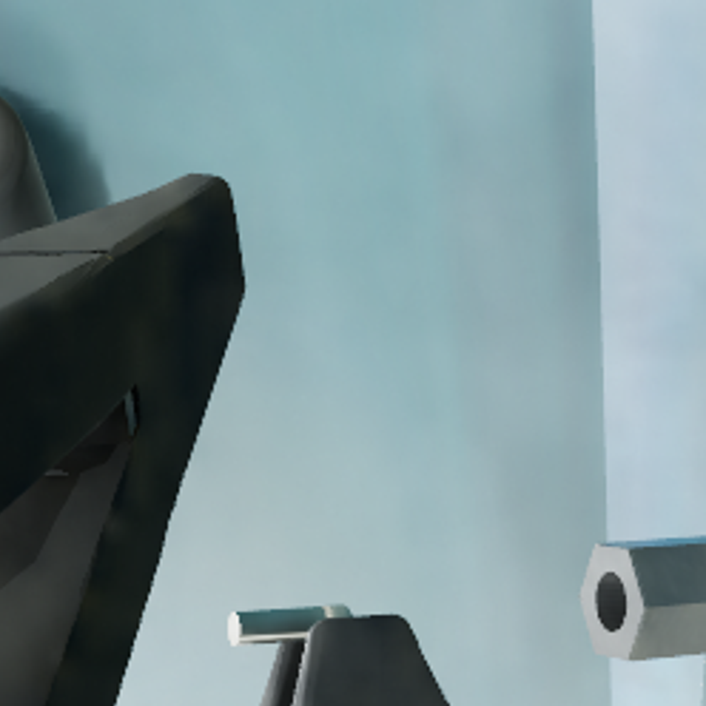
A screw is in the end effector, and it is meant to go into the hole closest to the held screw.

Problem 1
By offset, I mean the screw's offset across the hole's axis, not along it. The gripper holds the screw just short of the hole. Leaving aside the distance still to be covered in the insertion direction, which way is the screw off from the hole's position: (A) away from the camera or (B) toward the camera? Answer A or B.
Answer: A

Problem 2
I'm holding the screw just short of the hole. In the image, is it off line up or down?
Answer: down

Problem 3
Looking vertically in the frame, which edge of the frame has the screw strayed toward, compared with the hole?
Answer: The bottom edge
